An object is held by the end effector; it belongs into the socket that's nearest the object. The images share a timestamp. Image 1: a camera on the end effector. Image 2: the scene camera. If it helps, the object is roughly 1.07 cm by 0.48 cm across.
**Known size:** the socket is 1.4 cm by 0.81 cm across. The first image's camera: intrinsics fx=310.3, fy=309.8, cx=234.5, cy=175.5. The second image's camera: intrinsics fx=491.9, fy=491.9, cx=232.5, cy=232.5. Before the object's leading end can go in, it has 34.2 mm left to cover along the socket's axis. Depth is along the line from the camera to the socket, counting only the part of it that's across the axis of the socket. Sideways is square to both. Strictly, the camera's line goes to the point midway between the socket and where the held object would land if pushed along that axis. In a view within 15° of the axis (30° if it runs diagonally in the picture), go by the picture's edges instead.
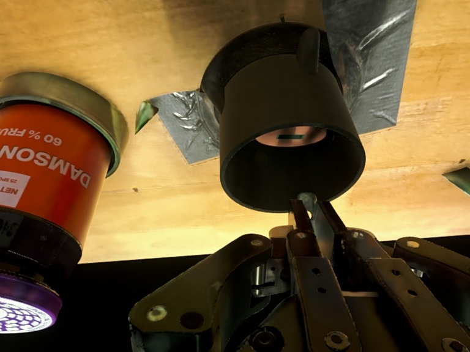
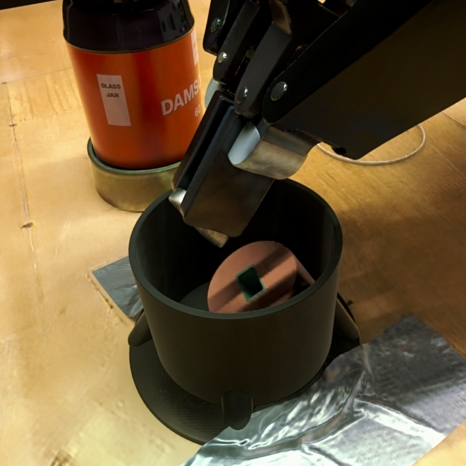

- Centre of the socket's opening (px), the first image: [290, 136]
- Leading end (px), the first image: [306, 192]
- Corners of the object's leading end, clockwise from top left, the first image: [297, 192], [313, 191], [315, 193], [299, 193]
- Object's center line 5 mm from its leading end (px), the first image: [306, 201]
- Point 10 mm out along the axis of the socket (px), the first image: [290, 153]
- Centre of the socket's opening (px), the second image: [250, 282]
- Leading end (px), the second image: [220, 240]
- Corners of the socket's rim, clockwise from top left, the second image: [236, 276], [252, 266], [263, 289], [247, 300]
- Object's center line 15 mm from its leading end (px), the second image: [196, 214]
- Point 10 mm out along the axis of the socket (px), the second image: [237, 269]
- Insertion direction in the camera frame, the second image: [0.51, 0.57, 0.65]
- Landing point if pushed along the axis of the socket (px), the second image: [265, 289]
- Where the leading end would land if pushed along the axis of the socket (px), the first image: [304, 134]
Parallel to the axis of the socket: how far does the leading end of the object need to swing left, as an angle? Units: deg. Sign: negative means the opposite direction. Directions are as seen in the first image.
0
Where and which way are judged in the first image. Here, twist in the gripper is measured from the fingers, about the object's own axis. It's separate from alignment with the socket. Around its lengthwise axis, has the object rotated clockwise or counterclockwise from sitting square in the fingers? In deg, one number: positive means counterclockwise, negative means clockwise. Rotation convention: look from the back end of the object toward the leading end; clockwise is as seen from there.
24
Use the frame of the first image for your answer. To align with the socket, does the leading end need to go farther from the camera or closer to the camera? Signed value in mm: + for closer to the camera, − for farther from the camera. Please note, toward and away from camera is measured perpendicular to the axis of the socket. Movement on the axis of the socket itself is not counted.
-3
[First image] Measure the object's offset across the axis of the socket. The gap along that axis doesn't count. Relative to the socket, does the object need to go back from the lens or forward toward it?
Back from the lens, 3 mm.
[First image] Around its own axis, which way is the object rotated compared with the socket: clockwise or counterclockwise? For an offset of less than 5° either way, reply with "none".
Counterclockwise
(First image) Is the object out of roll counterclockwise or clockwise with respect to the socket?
Counterclockwise
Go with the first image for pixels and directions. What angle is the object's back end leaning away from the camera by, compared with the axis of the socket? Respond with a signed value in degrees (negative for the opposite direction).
0
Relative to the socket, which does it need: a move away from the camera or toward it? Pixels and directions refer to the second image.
away
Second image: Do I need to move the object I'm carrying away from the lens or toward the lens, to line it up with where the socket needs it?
I need to move it away from the lens.
